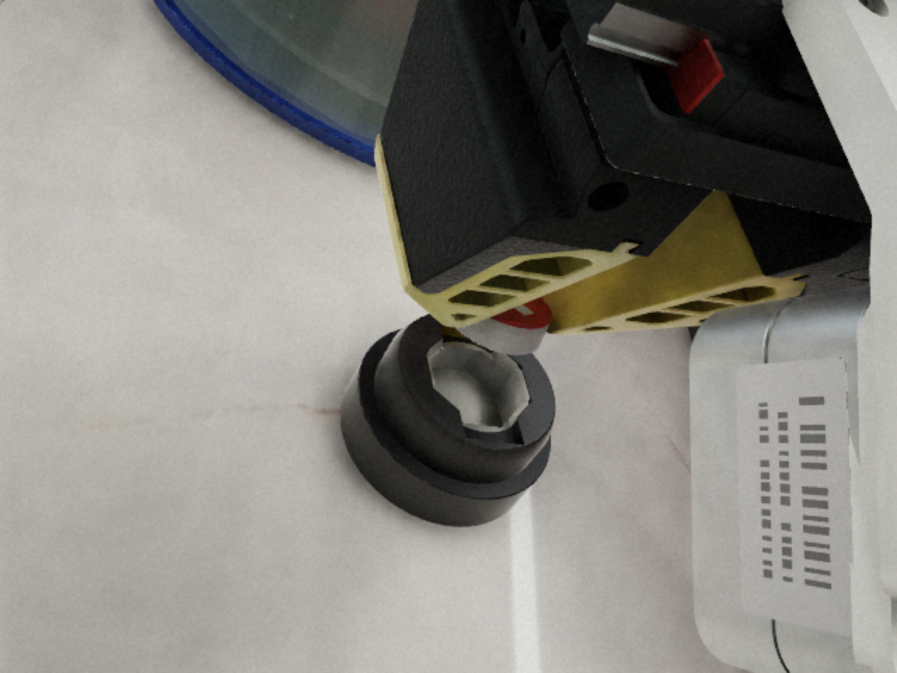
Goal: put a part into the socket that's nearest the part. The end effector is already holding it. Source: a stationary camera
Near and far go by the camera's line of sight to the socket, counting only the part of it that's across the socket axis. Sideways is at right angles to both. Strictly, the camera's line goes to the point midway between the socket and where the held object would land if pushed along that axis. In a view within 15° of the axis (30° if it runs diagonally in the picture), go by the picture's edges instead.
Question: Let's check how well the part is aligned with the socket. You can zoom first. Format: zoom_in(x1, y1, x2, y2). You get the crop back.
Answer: zoom_in(310, 240, 590, 520)
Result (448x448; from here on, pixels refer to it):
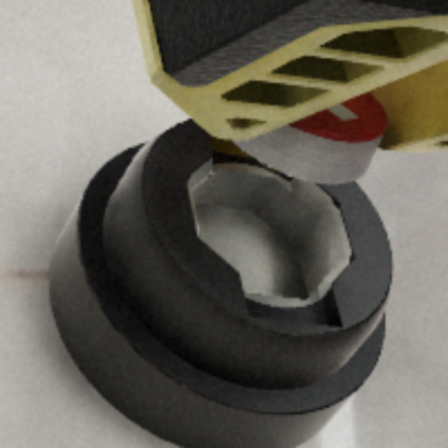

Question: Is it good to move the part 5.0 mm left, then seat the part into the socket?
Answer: Not yet. That move goes the wrong way. Swing the part's top 11° right and 12° to the near side, pivoting on its leading end. Shift the part 5.0 mm right. Then slide it straight in.

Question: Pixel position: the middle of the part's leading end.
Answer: [293, 140]

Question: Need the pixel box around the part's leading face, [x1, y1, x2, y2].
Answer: [219, 98, 367, 185]

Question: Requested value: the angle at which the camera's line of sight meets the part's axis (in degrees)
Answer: 64°

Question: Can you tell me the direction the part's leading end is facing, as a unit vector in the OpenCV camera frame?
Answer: [-0.33, 0.83, 0.46]

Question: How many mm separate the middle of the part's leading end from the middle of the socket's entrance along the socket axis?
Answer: 15.7 mm

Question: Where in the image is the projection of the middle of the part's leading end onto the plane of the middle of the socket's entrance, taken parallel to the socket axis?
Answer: [246, 209]

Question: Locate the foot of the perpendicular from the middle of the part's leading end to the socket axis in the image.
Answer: [323, 160]
